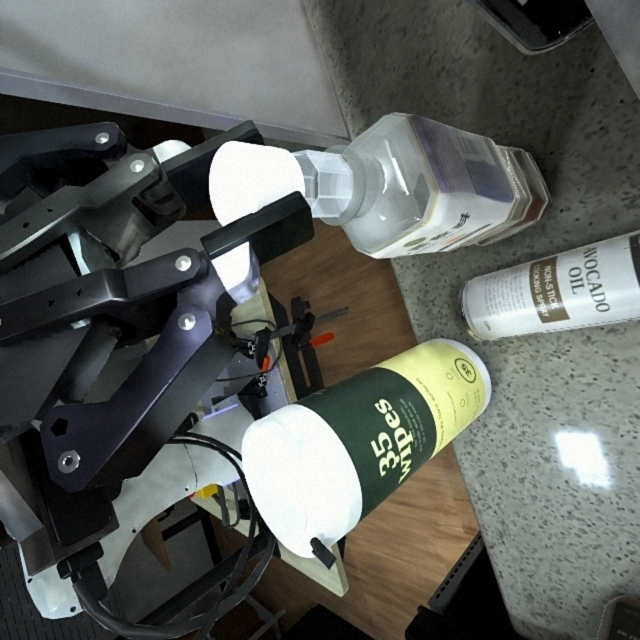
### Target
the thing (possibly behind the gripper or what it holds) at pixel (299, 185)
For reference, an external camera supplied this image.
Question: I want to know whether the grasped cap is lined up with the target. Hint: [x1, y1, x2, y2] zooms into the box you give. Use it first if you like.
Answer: [210, 100, 390, 280]
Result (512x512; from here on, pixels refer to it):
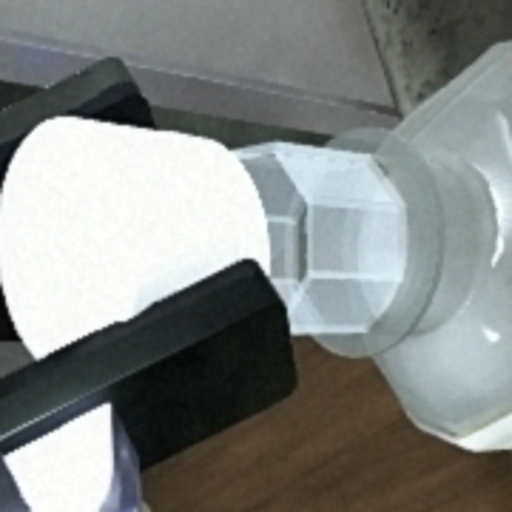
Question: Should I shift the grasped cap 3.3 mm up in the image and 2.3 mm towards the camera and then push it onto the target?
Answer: Not yet. Tilt the grasped cap's back end 2° away from the camera, pivoting on its leading end. Then make that move, and slide it straight on.
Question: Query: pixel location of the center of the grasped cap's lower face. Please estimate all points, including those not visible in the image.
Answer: [192, 265]
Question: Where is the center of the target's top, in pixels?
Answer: [253, 242]
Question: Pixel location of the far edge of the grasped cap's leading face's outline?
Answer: [125, 260]
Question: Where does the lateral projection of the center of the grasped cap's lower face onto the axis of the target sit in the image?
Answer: [203, 239]
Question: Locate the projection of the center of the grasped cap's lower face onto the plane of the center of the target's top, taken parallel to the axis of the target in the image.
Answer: [241, 267]
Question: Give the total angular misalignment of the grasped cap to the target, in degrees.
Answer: 3°
